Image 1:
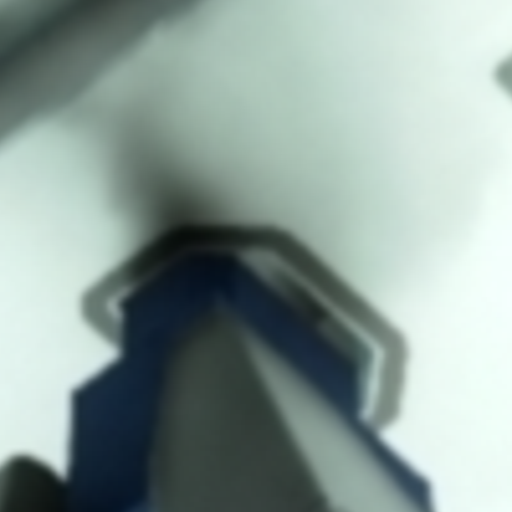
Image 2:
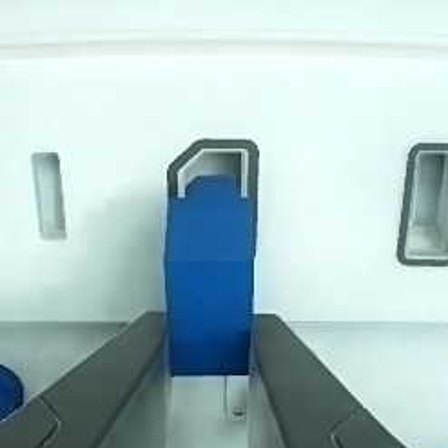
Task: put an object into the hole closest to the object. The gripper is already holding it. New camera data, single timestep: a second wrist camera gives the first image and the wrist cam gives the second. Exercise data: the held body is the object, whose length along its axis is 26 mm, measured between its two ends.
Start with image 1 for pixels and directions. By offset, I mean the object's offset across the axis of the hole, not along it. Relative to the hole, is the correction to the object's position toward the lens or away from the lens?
Away from the lens
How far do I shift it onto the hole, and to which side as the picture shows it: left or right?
0.8 mm to the right
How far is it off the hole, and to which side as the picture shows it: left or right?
0.8 mm to the left
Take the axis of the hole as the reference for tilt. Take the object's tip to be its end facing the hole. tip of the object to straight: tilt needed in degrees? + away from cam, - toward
-4°
